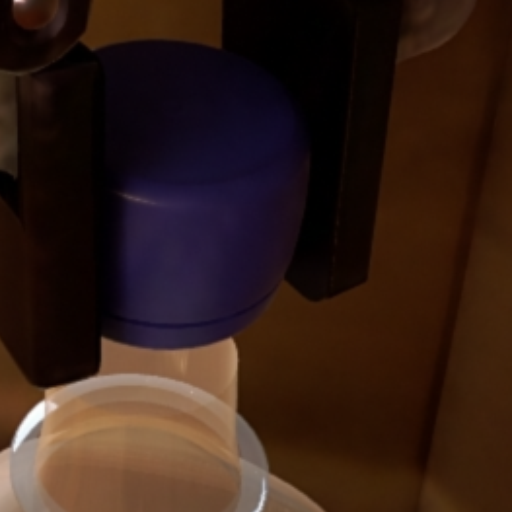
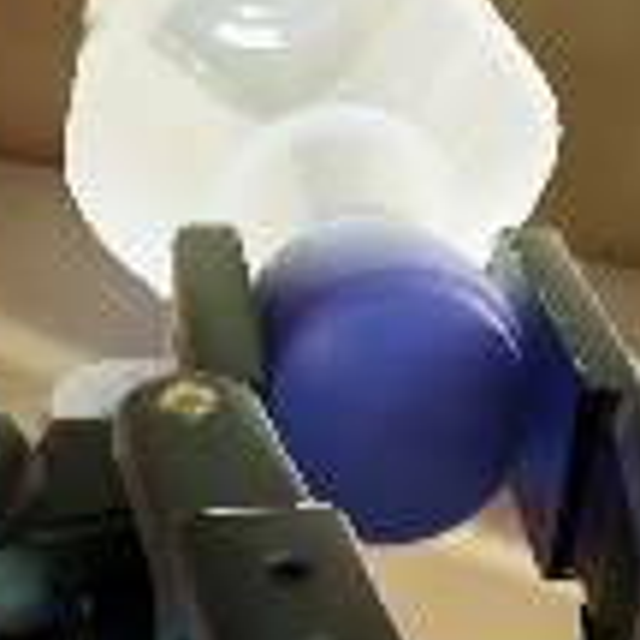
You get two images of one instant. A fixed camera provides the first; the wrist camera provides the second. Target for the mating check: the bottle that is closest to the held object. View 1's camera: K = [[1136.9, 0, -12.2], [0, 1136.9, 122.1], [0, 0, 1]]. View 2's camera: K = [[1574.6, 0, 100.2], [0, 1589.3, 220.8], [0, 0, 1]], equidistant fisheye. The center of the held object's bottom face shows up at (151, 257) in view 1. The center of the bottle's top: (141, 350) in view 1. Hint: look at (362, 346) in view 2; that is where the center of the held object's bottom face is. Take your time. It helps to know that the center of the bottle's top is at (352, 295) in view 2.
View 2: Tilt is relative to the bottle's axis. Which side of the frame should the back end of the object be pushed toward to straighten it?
Left

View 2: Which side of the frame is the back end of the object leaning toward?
Right

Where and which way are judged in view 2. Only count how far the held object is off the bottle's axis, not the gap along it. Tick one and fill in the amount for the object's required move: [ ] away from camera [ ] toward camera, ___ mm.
Away from camera, 0.7 mm

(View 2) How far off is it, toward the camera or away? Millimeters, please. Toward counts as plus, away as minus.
+0.7 mm

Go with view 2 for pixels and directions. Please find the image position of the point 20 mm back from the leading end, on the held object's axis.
(392, 410)

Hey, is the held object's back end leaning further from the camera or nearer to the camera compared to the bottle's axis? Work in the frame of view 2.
nearer

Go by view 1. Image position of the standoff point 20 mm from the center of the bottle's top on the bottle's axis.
(146, 211)

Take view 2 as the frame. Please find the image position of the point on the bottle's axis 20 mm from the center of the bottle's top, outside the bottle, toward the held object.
(372, 378)

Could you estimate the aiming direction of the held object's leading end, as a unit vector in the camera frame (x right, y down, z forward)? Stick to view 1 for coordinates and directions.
[-0.01, 0.79, 0.61]

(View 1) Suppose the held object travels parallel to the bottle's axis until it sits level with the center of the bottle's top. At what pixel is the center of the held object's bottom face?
(147, 352)

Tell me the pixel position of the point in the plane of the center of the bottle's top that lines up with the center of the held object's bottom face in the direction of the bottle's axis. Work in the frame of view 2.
(348, 290)

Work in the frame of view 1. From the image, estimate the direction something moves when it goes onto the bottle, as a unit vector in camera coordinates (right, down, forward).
[0.04, 0.88, 0.48]
